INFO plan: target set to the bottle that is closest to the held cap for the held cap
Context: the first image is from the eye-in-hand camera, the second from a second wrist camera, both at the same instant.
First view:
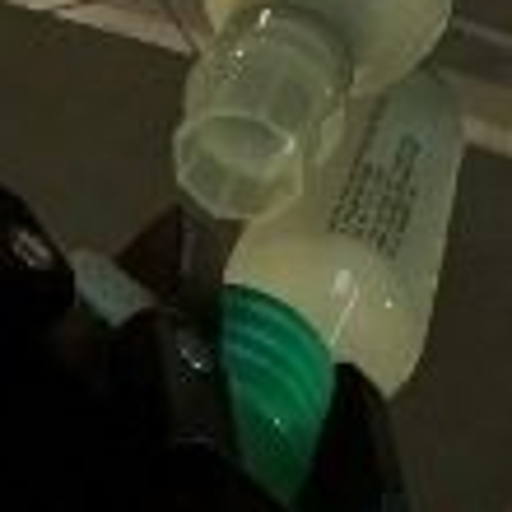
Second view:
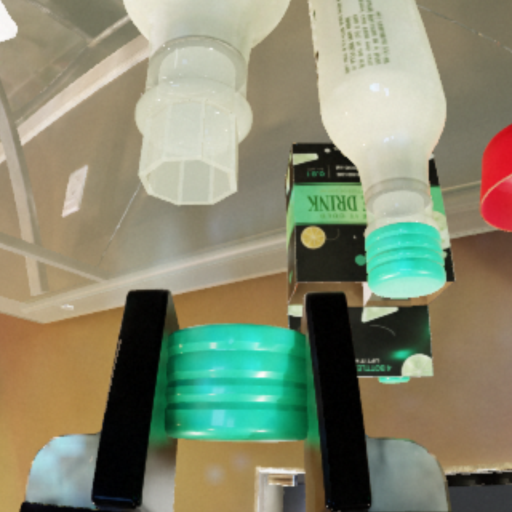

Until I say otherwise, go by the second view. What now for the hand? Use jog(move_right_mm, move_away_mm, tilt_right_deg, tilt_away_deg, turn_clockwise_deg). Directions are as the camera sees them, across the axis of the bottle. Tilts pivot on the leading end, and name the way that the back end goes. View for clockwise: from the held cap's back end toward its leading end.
jog(-10.6, 1.3, 0, 0, 0)
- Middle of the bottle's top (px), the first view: (238, 165)
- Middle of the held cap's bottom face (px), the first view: (234, 358)
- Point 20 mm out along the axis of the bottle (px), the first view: (200, 247)
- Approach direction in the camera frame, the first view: [0.26, -0.62, 0.74]
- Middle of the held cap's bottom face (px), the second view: (238, 339)
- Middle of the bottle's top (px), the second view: (188, 182)
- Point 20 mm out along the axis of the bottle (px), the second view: (182, 276)
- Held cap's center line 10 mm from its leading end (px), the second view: (237, 395)
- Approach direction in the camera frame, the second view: [0.02, -0.96, 0.27]
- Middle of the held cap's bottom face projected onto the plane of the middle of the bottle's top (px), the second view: (241, 181)
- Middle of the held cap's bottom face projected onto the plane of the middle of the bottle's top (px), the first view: (288, 216)

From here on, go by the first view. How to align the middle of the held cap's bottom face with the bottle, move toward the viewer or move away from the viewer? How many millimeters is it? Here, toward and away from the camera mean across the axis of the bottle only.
4.8 mm toward

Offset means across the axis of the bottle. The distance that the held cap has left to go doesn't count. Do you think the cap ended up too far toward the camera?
No
